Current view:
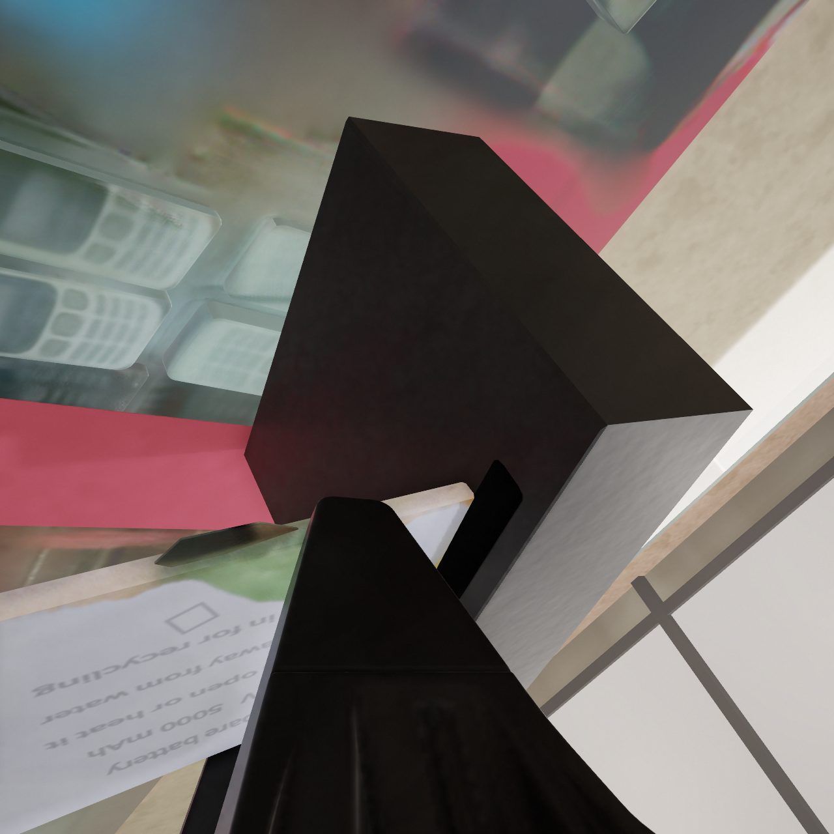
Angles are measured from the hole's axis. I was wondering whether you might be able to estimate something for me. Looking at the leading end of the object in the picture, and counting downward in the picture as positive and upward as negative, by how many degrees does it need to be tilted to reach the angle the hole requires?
+4.2°
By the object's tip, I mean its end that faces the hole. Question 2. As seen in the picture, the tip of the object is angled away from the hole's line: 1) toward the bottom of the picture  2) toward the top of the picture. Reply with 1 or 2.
2
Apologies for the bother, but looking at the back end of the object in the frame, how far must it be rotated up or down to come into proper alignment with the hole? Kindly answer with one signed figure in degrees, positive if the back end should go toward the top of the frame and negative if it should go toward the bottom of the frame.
+4.2°
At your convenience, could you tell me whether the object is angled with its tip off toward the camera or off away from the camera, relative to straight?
Away
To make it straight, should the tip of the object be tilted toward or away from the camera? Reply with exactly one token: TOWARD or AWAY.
TOWARD
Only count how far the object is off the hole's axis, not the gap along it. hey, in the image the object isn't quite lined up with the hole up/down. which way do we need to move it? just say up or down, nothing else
down
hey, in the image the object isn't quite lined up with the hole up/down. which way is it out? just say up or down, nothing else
up
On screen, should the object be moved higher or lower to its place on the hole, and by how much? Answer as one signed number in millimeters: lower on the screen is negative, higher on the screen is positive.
-0.7 mm
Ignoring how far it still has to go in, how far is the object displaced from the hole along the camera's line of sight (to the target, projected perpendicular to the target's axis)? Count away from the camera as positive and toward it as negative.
+5.3 mm
